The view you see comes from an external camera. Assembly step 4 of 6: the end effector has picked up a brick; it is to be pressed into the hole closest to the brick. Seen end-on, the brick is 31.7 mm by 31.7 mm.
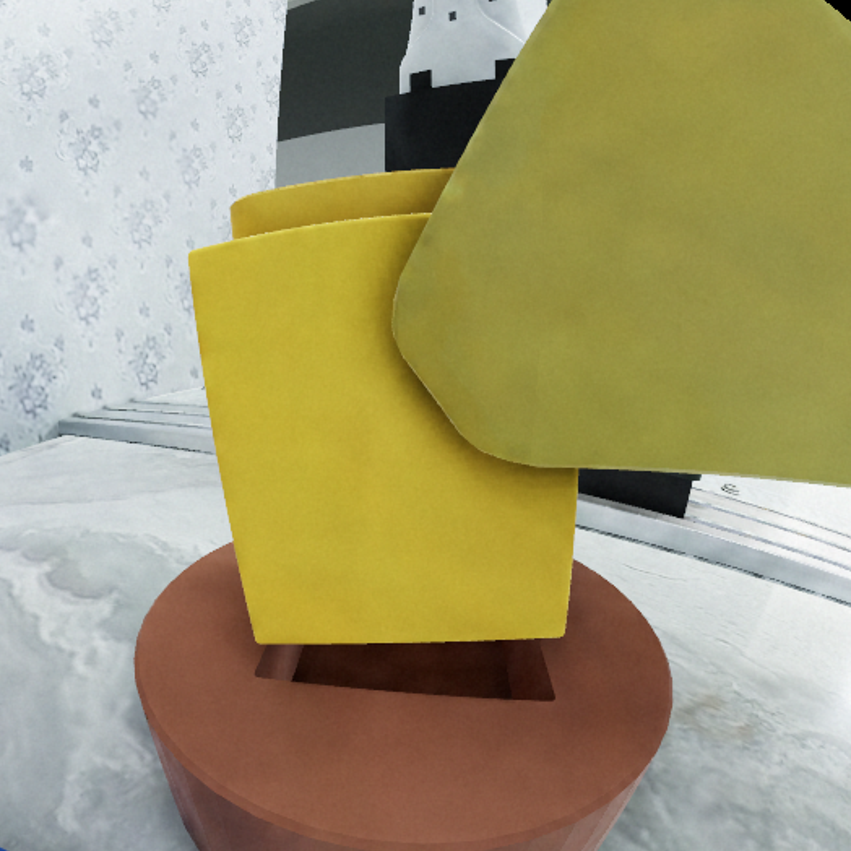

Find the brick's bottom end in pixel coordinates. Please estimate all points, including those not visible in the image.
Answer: [412, 571]
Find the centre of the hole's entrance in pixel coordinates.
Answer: [410, 610]
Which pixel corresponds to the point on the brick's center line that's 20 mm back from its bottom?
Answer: [401, 411]
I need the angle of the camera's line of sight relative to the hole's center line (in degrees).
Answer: 58°
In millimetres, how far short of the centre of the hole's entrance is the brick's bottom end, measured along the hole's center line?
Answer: 5.6 mm
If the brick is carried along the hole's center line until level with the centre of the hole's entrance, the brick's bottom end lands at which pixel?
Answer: [408, 609]
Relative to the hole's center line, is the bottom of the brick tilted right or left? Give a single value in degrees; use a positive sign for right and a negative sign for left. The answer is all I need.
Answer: 7
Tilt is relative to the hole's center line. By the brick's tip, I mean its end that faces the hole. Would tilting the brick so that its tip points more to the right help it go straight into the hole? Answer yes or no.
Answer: no
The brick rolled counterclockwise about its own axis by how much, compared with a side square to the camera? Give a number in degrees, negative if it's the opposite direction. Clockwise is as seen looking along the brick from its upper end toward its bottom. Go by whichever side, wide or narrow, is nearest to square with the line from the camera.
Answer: -3
